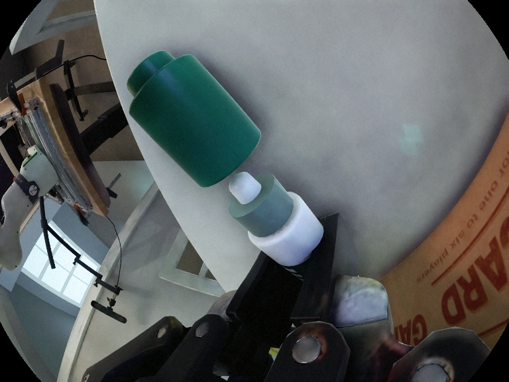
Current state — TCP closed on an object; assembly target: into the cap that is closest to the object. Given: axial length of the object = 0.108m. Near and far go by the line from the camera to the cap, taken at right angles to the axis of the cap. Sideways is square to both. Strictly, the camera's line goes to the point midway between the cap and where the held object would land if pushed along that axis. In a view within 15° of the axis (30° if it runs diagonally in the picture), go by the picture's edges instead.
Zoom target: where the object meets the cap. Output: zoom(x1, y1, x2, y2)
zoom(150, 110, 340, 300)
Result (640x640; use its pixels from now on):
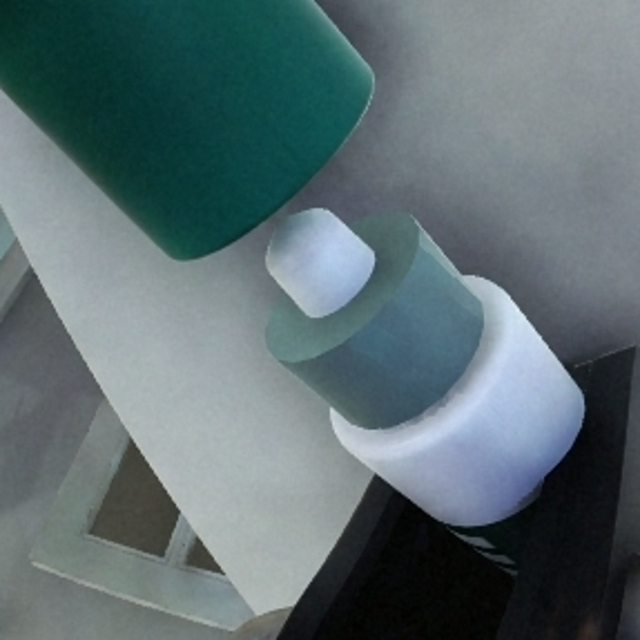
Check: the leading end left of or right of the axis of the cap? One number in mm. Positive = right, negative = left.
-2
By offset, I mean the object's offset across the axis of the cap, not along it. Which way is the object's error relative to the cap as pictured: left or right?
Left
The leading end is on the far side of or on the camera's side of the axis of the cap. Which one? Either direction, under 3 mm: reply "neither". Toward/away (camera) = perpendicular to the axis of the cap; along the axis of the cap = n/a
neither
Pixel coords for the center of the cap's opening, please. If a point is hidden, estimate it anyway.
(268, 160)
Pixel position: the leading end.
(277, 218)
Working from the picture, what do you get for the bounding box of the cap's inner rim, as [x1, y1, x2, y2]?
[178, 78, 369, 255]
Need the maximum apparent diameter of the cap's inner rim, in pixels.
251 px
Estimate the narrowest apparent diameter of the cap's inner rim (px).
70 px
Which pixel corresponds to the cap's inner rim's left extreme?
(177, 248)
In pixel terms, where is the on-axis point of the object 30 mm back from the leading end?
(497, 443)
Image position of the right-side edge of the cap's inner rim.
(359, 76)
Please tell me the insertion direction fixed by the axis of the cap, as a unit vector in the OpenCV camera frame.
[-0.61, -0.64, -0.47]
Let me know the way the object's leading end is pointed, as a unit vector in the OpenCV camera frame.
[-0.62, -0.65, -0.45]
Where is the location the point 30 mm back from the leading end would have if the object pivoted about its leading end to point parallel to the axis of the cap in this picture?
(492, 441)
